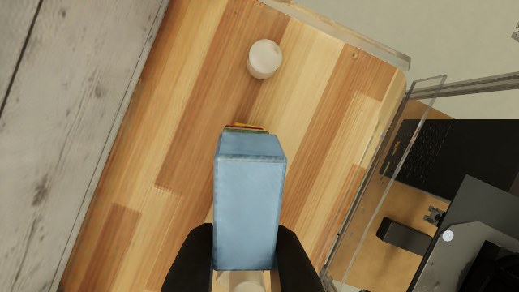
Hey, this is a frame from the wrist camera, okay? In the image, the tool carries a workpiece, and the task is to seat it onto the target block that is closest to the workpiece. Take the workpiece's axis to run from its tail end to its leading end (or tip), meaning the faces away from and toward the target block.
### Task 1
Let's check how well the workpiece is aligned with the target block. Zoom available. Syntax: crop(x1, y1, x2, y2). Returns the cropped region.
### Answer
crop(160, 70, 370, 280)
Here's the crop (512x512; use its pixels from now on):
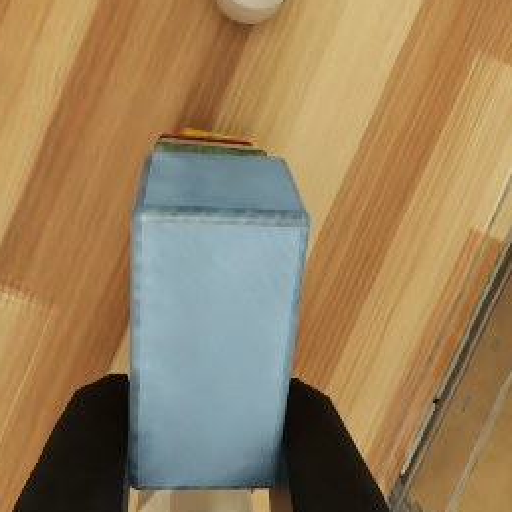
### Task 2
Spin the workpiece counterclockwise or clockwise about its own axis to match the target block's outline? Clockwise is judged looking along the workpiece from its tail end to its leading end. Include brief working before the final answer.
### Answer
Across its leading end, its midline runs from x=142, y=279 to x=272, y=282
Matched to the target block, that would run from x=142, y=277 to x=272, y=284
So it's rolled about 2° counterclockwise
So: clockwise
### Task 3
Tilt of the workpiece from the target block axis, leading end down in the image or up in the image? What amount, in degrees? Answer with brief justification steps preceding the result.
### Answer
Leading end at x=208, y=280
20 mm back along its center line: x=210, y=337
If it were straight, that would be at x=212, y=309
The difference has a component of 29.4 px down in the image
At about 5.18 px/mm, that's 29.4 / 5.18 = 5.7 mm
Its tail end leans asin(5.7 / 20) = 17° that way, so its leading end points up in the image
So: 17° up
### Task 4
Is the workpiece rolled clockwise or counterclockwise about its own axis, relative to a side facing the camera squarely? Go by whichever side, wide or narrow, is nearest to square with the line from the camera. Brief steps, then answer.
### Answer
Across its leading end, its midline runs from x=142, y=279 to x=272, y=282
Square to the camera, that would run from x=142, y=284 to x=272, y=277
So it's rolled about 5° clockwise
So: clockwise
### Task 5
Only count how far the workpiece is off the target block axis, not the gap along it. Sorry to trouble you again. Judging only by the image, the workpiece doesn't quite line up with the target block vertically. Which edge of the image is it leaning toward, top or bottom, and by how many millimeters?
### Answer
Top, 1.9 mm
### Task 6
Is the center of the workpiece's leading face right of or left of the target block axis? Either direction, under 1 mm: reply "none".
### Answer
none
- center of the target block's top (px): x=203, y=260
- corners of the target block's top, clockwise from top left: x=153, y=142, x=269, y=152, x=249, y=372, x=137, y=367
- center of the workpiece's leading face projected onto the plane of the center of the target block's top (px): x=203, y=253
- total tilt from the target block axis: 17°
